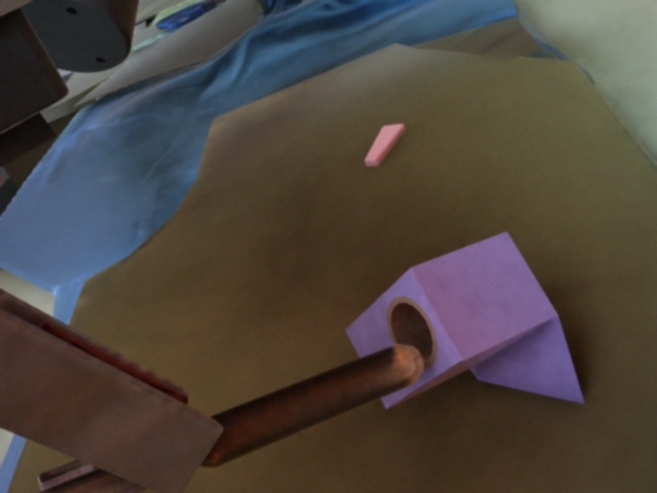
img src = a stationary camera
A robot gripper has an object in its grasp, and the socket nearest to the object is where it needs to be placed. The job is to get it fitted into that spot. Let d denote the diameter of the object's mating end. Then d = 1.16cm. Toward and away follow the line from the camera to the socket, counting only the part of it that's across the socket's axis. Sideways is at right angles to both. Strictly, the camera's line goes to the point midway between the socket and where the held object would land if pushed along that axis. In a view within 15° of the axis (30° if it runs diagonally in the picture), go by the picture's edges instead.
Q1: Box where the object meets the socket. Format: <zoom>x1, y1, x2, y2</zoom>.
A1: <zoom>300, 253, 540, 493</zoom>
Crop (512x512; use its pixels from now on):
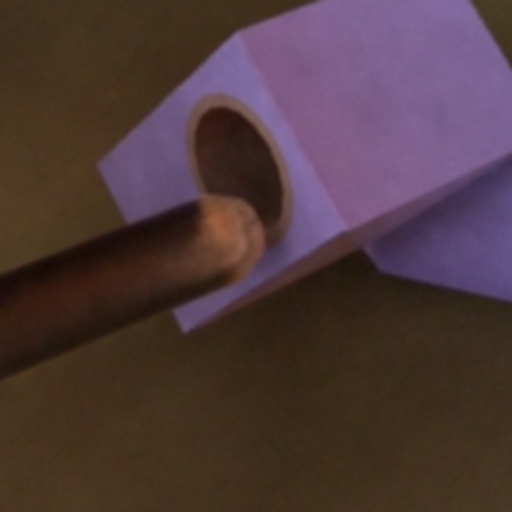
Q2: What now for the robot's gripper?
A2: Swing the object's back end 2 degrees toward the bottom of the picture and 4 degrees to the near side, pivoting on its leading end. Move the object 7.0 mm toward the top of the picture. Then push it straight in.
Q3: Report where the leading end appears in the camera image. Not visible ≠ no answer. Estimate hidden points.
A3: (246, 227)
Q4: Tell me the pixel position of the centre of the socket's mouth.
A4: (237, 170)
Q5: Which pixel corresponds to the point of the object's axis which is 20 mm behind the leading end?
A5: (112, 282)
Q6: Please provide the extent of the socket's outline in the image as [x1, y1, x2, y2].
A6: [194, 106, 283, 234]
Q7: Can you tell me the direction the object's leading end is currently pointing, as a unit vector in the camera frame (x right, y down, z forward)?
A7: [0.86, -0.26, 0.44]
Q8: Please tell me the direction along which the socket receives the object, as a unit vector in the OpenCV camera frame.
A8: [0.82, -0.27, 0.51]
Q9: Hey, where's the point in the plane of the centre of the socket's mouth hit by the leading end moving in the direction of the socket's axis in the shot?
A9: (266, 218)
